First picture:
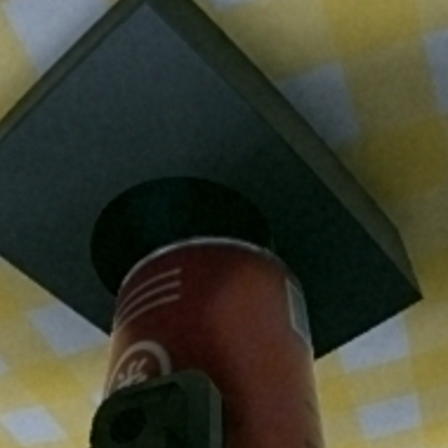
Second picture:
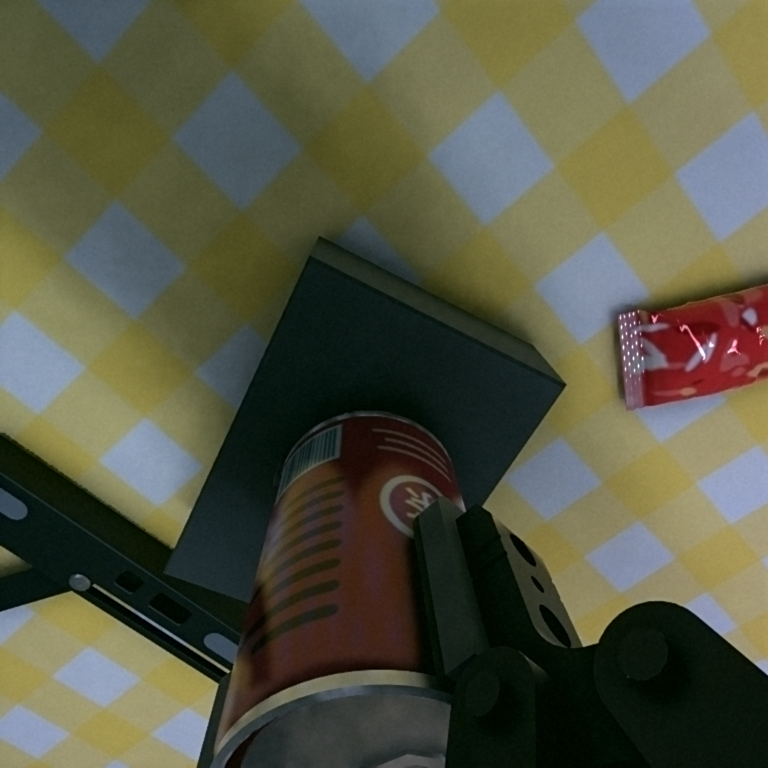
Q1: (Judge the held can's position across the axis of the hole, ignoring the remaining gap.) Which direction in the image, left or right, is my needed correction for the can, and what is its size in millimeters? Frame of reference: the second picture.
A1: Left, 4.4 mm
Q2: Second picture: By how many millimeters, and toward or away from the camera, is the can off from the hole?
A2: 10.6 mm toward the camera.
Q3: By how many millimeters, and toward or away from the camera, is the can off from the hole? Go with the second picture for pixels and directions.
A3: 10.6 mm toward the camera.
